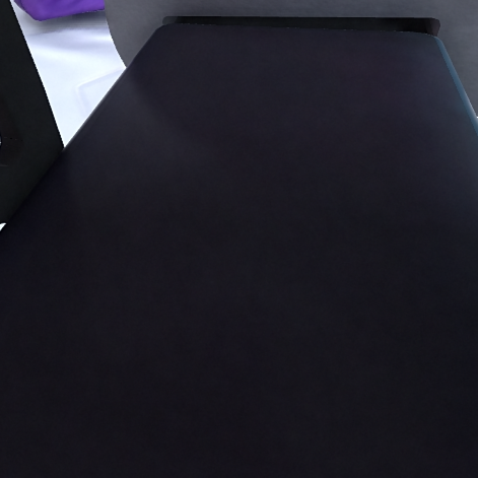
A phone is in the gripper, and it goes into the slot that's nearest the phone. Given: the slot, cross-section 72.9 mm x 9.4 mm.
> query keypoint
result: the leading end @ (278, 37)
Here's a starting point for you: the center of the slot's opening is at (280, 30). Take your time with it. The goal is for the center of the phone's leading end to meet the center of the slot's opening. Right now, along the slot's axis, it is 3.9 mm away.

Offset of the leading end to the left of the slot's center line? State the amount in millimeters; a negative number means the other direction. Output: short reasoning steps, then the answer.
Leading end at (278, 37), slot at (280, 30)
Gap along the axis ≈ 3.9 mm
Pushed straight in, it lands at (280, 30)
Its miss has a component of 0.0 px to the right
Scale that way ≈ 3.66 px/mm
Offset = 0.0 / 3.66 = 0.0 mm
Answer: 0.0
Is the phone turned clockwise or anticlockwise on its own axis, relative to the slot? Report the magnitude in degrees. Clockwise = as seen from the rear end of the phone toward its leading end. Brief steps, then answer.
Across its leading end, its midline runs from (166, 32) to (426, 44)
Matched to the slot, that would run from (166, 34) to (427, 41)
So it's rolled about 1° clockwise
Answer: clockwise, 1 degree
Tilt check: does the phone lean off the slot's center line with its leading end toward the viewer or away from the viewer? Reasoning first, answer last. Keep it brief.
If it were straight, the phone would be seen about 34° from end-on
It's seen about 26° from end-on
Its rear end leans 34 - 26 = 8° toward the viewer, so its leading end points away from the viewer
Answer: away
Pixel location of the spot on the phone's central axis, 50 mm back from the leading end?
(254, 145)
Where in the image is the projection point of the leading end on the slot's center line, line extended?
(278, 37)
